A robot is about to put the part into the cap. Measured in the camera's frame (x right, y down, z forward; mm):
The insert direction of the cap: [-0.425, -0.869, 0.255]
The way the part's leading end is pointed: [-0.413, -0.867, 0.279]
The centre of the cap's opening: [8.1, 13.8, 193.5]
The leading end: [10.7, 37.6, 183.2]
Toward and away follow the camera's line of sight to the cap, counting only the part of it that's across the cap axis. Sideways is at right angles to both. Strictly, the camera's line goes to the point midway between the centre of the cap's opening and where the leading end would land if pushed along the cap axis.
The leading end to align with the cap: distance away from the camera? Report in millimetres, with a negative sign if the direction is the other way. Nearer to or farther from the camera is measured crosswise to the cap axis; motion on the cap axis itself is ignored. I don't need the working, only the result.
4
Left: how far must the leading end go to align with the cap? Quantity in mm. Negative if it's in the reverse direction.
-8
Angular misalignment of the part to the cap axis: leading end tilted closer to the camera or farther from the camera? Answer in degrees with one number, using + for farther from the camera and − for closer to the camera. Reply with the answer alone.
1
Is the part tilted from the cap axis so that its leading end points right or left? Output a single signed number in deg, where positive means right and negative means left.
1
